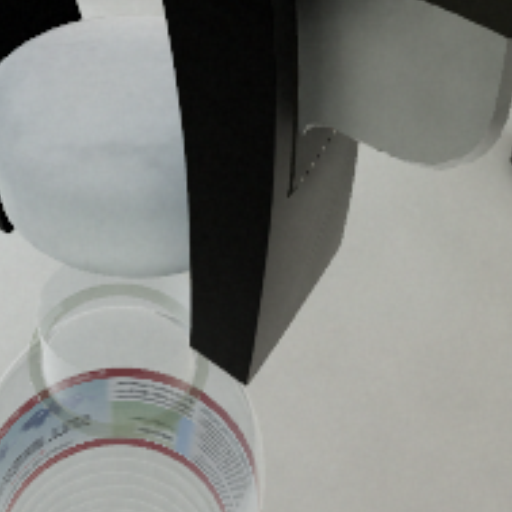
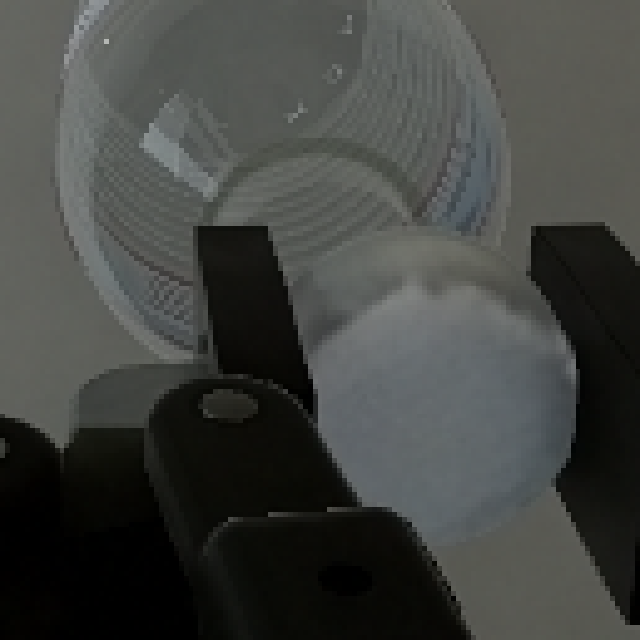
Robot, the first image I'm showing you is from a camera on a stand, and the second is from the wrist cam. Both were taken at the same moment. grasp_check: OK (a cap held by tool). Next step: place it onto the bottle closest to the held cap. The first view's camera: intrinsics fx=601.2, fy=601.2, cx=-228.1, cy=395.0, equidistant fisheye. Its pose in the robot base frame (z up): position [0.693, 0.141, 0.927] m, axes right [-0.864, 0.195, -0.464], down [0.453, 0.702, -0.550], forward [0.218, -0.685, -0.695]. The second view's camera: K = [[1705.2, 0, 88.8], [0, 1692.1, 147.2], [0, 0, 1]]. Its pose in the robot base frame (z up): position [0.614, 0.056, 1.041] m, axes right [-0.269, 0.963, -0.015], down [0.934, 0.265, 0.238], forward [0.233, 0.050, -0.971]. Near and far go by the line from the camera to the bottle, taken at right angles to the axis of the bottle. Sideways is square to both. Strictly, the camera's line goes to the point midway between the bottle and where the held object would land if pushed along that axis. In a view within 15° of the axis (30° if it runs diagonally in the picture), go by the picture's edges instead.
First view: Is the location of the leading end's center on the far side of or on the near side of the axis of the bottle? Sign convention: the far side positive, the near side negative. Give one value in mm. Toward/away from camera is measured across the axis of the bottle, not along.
-3.5

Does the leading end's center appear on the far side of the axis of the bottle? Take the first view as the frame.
No

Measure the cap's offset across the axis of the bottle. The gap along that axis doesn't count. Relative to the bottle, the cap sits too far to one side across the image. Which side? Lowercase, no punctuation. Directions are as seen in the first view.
right

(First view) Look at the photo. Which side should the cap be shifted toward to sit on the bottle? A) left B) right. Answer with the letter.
A

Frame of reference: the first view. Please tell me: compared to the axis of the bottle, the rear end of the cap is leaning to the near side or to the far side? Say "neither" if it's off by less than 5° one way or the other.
neither
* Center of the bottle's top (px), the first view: [116, 306]
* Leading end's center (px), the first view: [133, 174]
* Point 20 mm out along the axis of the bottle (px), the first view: [103, 186]
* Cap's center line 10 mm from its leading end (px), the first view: [120, 91]
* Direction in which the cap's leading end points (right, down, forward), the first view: [0.50, 0.49, 0.71]
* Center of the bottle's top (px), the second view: [324, 281]
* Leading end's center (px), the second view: [406, 364]
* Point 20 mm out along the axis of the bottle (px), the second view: [349, 345]
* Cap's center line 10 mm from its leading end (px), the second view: [427, 410]
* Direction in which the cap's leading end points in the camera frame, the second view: [-0.01, -0.30, 0.95]
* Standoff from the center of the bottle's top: 24.0 mm
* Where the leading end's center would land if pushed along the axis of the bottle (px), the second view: [369, 284]
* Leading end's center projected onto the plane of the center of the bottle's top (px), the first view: [142, 326]
